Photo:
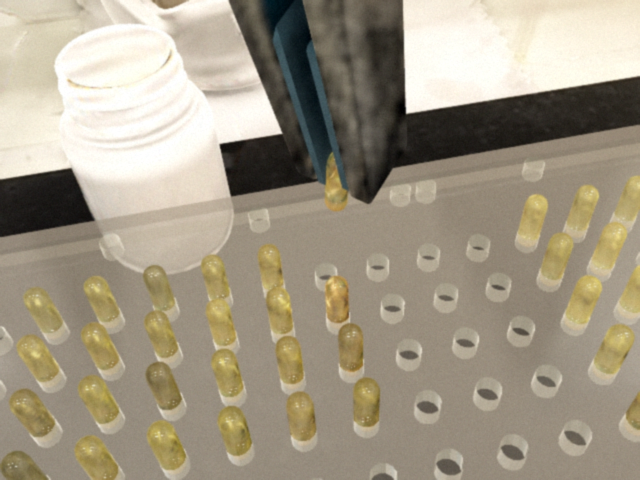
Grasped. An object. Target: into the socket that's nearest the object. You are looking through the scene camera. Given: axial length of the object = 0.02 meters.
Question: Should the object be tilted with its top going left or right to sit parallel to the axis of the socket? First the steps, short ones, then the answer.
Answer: Lower end at (335, 207)
10 mm back along its center line: (337, 180)
If it were straight, that would be at (334, 179)
The difference has a component of 2.4 px right
At about 3.96 px/mm, that's 2.4 / 3.96 = 0.6 mm
Its top leans asin(0.6 / 10) = 3° that way, so its lower end points left
Final answer: left
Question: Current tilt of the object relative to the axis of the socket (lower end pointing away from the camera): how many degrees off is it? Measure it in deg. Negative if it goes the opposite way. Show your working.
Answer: If it were straight, the object would be seen about 46° from end-on
It's seen about 43° from end-on
Its top leans 46 - 43 = 3° towards the camera, so its lower end points away from the camera
Final answer: 3
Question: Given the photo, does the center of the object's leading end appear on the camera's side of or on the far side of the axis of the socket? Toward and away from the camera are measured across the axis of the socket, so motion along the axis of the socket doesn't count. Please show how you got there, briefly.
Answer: Lower end at (335, 207), socket at (325, 271)
Gap along the axis ≈ 22.5 mm
Pushed straight in, it lands at (338, 263)
Its miss has a component of 7.2 px away from the camera
Scale that way ≈ 2.65 px/mm
Offset = 7.2 / 2.65 = 2.7 mm
Final answer: far side
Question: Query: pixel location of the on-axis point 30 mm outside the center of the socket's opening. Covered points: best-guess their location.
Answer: (321, 195)
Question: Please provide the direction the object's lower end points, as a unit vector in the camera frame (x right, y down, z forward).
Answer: [-0.01, 0.64, 0.77]
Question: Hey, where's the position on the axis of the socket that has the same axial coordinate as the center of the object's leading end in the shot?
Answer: (322, 215)
